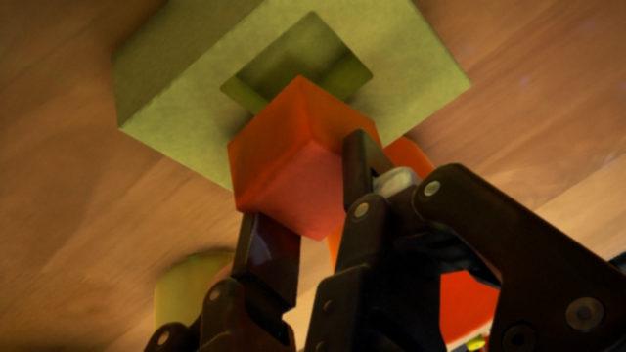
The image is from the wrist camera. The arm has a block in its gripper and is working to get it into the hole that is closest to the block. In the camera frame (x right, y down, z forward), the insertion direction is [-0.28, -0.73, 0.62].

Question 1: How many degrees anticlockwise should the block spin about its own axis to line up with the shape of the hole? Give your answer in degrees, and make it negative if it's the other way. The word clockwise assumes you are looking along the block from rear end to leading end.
-10
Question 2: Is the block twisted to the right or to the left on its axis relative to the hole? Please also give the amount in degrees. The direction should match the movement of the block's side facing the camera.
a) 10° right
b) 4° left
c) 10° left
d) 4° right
c
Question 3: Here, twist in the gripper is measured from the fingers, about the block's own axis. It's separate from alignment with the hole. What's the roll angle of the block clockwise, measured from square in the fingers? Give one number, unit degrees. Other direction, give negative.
-10
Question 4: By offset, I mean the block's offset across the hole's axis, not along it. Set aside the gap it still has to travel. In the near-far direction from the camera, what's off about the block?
It's too far from the camera.
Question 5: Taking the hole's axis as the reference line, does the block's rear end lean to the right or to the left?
Left
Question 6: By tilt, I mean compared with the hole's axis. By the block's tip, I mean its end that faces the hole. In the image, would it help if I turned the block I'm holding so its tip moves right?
No
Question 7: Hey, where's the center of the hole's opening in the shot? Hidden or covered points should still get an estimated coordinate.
(300, 82)
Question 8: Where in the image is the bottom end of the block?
(301, 132)
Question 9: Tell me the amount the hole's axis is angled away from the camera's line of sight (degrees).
43
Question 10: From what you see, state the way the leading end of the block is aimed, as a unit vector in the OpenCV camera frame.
[-0.18, -0.77, 0.62]
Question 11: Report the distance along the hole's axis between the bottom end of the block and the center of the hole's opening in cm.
0.51 cm
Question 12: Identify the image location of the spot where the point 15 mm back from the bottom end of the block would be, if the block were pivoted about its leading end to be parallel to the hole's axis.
(313, 164)
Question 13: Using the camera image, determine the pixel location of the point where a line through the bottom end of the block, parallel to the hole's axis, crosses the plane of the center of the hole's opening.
(297, 121)
